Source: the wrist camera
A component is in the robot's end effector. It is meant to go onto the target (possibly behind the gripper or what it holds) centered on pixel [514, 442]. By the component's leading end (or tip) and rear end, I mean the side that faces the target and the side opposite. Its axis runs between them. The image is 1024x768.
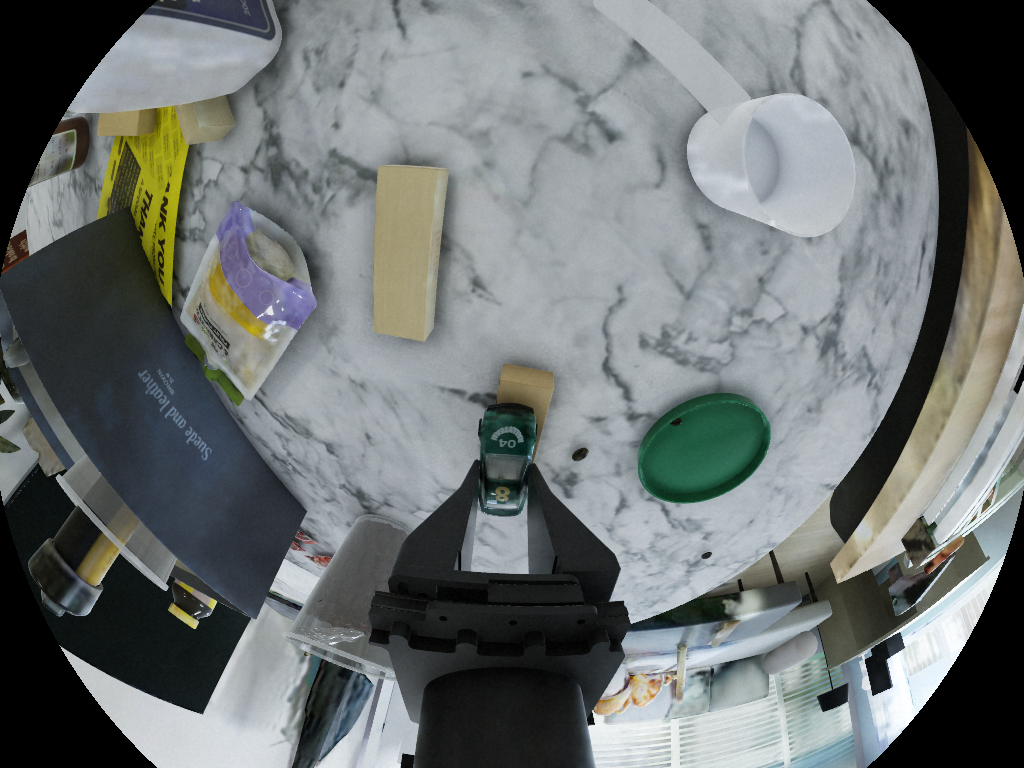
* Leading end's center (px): (505, 451)
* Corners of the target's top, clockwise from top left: (498, 378), (554, 388), (526, 490), (483, 482)
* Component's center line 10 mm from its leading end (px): (505, 465)
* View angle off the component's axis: 43°
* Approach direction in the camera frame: [0.10, -0.56, 0.82]
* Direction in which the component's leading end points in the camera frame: [-0.01, -0.54, 0.84]
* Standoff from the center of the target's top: 4 mm
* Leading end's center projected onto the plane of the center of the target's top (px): (506, 446)
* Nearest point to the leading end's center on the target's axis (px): (513, 447)

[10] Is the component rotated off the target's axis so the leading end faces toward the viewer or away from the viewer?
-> Away

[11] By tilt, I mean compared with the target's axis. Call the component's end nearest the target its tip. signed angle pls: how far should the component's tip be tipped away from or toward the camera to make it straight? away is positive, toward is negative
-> -3°

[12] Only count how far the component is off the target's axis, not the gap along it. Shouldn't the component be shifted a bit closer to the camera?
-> Yes

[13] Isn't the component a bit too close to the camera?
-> No

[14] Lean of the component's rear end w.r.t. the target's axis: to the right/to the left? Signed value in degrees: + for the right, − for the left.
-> 6

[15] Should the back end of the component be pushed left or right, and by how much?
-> Left, 6°

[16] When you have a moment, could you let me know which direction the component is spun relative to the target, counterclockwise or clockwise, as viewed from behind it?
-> Counterclockwise

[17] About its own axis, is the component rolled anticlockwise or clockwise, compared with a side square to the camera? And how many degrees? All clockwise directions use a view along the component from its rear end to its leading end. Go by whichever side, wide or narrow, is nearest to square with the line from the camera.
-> 3° clockwise
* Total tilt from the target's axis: 7°
